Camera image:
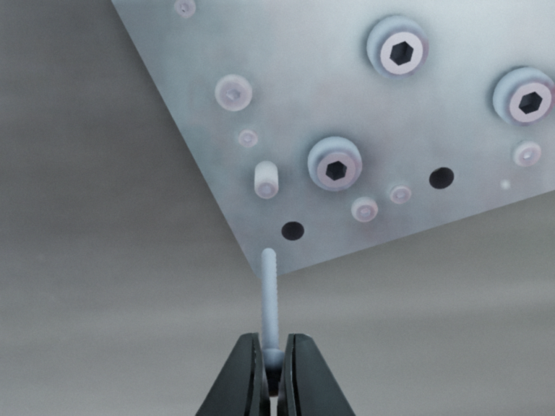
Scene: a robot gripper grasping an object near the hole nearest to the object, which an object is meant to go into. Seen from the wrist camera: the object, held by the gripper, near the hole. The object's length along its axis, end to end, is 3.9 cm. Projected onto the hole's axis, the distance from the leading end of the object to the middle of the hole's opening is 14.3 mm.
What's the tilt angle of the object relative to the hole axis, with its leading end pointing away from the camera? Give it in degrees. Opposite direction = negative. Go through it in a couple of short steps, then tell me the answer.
Leading end at (268, 253)
30 mm back along its center line: (270, 345)
If it were straight, that would be at (270, 346)
The difference has a component of 1.0 px towards the camera
At about 3.83 px/mm, that's 1.0 / 3.83 = 0.3 mm
Its back end leans asin(0.3 / 30) = 1° that way, so its leading end points away from the camera
Answer: 1

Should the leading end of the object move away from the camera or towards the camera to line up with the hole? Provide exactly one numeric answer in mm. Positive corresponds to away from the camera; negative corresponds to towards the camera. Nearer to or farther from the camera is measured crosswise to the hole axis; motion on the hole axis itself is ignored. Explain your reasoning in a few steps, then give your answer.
Leading end at (268, 253), hole at (292, 231)
Gap along the axis ≈ 14.3 mm
Pushed straight in, it lands at (268, 220)
Its miss has a component of 12.0 px towards the camera
Scale that way ≈ 3.23 px/mm
Offset = 12.0 / 3.23 = 3.7 mm
Answer: 3.7

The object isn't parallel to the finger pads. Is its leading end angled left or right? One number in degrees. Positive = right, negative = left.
-1
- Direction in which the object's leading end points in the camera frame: [-0.03, -0.51, 0.86]
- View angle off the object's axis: 36°
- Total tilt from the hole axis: 1°
